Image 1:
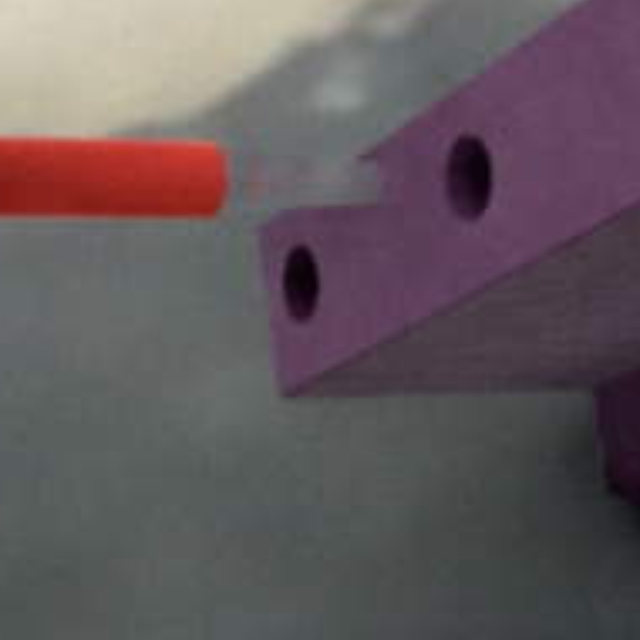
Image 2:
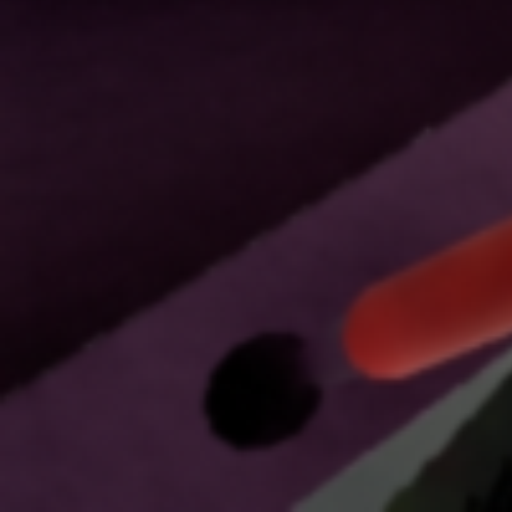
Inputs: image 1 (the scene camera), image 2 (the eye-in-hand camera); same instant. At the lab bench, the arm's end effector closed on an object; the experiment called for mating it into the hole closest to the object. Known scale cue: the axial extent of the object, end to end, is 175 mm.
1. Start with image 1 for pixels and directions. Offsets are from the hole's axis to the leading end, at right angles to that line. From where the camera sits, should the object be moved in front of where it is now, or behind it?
in front
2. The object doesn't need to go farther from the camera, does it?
No, it doesn't.
